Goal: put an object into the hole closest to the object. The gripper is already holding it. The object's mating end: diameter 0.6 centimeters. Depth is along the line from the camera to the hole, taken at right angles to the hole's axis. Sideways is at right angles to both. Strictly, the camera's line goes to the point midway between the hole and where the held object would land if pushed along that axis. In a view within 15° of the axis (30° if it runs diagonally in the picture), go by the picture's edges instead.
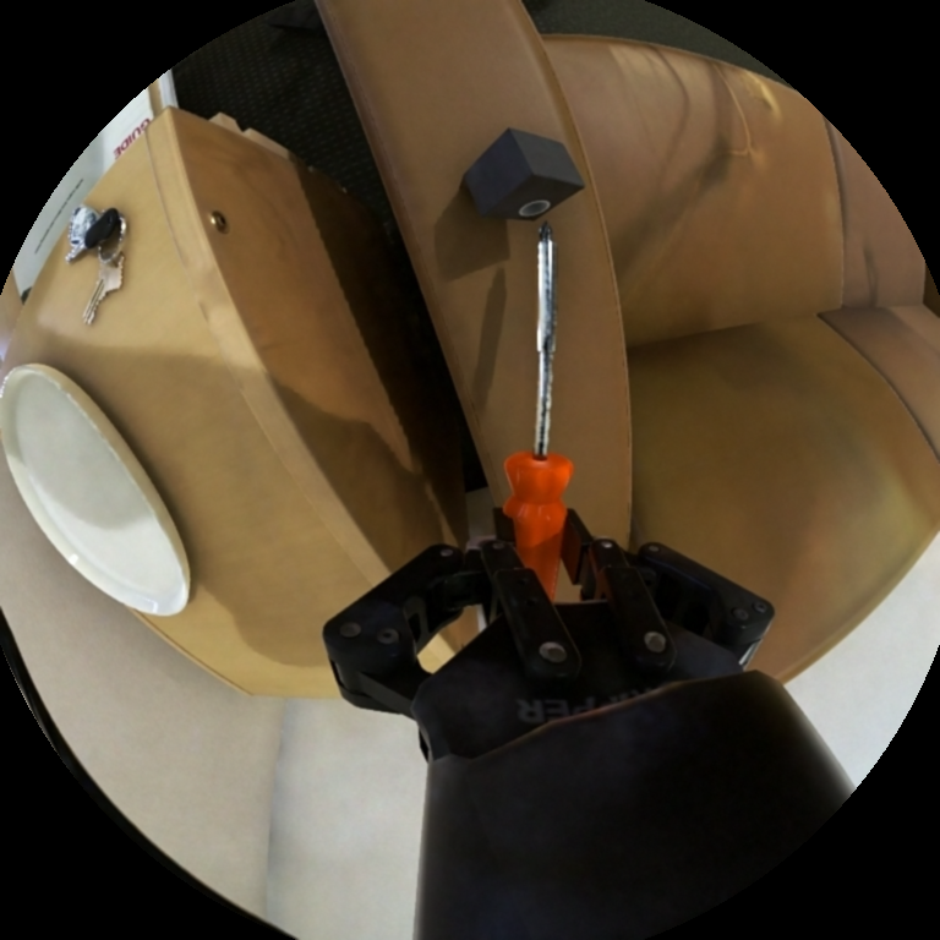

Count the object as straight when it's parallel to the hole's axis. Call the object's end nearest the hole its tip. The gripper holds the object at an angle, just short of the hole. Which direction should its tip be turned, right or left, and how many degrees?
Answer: Left, 20 degrees

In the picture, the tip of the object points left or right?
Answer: right

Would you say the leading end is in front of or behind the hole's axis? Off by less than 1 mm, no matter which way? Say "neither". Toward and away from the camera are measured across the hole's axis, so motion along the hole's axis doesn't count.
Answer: behind

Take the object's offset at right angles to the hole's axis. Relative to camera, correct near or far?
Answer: Near

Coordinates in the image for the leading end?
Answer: [546, 220]

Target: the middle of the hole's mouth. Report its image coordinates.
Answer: [534, 208]

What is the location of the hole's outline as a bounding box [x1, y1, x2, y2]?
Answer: [521, 201, 547, 214]

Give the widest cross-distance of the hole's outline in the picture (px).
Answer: 27

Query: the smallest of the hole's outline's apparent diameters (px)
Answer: 10

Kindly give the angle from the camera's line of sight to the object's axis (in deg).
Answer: 68

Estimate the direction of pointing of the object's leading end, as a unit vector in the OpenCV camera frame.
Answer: [0.01, -0.94, -0.33]

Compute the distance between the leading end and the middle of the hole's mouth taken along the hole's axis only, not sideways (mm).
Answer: 4

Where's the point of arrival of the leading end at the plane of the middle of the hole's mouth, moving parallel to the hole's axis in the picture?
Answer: [542, 212]

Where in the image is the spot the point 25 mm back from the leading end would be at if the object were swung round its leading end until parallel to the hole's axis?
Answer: [567, 272]
